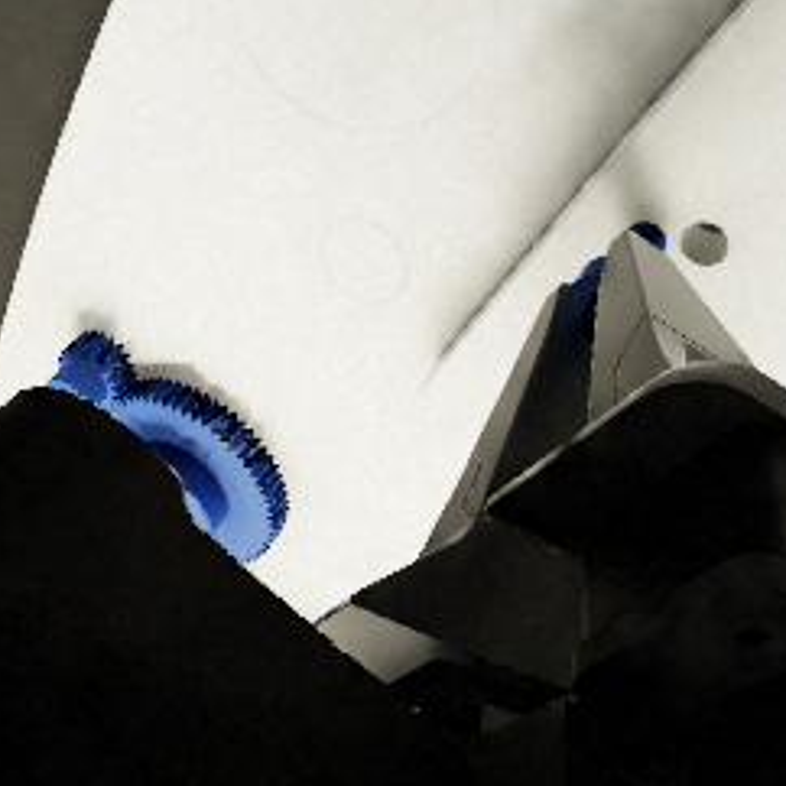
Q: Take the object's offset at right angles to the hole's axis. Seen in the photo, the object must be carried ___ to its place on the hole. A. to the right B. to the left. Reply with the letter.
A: A
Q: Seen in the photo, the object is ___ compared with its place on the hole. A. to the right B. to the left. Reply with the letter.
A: B
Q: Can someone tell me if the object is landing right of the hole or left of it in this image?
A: It's landing left of it.
